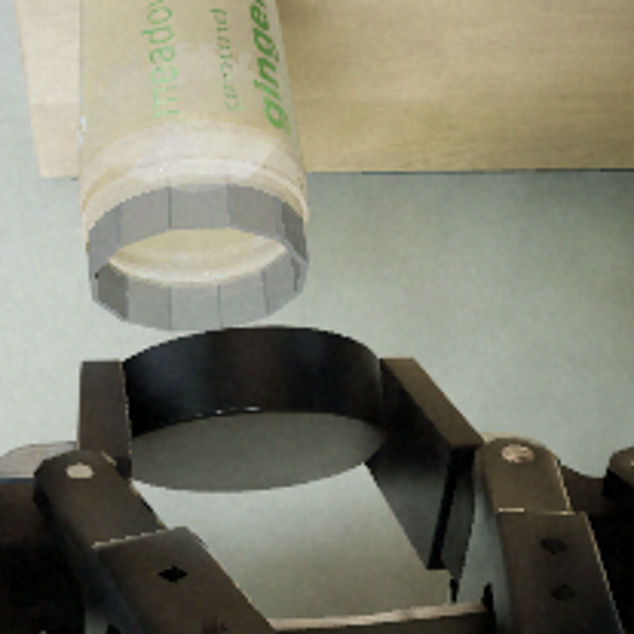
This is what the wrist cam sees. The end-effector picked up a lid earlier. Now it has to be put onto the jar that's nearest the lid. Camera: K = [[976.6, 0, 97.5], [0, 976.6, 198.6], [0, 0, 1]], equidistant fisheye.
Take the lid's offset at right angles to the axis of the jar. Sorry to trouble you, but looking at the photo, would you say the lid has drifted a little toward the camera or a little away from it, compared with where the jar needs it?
toward
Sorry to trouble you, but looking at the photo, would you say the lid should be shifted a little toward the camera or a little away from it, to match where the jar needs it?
away
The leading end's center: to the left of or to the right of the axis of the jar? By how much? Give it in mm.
right, 7.1 mm
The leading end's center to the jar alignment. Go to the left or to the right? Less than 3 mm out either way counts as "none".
left
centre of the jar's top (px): (198,283)
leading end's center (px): (243,382)
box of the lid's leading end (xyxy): [106, 324, 379, 426]
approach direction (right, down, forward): [0.00, -0.83, 0.56]
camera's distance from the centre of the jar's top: 18.8 cm
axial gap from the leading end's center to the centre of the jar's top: 22.2 mm
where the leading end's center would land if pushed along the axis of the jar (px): (235,274)
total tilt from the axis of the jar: 2 deg
